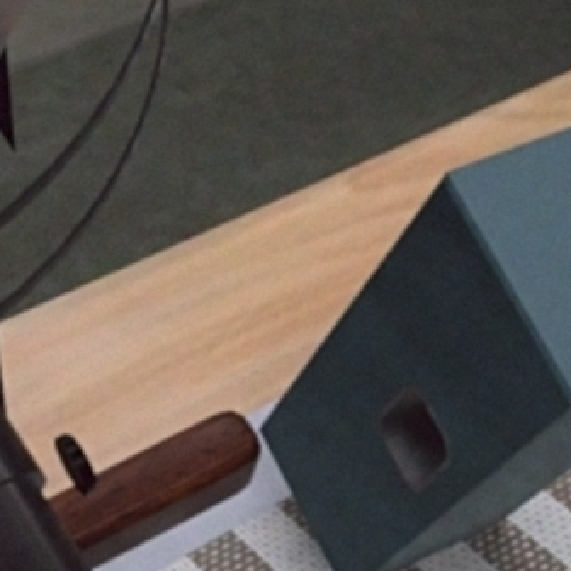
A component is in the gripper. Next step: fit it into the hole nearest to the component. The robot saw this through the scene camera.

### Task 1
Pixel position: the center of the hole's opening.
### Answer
x=412, y=438

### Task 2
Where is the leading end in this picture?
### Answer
x=248, y=443

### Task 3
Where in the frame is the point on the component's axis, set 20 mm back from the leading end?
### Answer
x=141, y=498

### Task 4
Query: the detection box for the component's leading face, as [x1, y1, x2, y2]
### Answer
[229, 407, 268, 478]

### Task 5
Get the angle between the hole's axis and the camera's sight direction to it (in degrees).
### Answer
62

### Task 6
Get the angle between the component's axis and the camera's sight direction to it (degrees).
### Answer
67

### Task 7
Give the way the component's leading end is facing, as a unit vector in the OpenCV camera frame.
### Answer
[0.83, -0.43, 0.36]

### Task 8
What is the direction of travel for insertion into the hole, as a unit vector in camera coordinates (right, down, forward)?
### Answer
[0.86, -0.36, 0.36]

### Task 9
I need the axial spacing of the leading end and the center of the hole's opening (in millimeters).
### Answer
26.8

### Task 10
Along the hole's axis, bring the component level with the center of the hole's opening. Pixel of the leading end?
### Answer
x=388, y=385

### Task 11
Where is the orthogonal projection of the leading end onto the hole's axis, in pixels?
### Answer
x=273, y=499

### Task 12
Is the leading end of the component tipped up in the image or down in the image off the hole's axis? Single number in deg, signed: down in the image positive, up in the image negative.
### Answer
-4

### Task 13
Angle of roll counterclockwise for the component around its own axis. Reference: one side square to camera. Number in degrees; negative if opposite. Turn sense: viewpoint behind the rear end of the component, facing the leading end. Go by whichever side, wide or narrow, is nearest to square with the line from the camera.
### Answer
+20

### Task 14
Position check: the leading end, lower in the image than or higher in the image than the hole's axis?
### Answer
higher

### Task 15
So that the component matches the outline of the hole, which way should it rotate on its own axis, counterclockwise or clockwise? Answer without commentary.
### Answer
clockwise

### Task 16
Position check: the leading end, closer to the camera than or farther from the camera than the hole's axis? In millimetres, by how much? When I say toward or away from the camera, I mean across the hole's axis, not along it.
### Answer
0.5 mm farther

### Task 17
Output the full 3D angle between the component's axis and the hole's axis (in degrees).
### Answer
4

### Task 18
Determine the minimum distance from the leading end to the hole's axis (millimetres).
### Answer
9.6
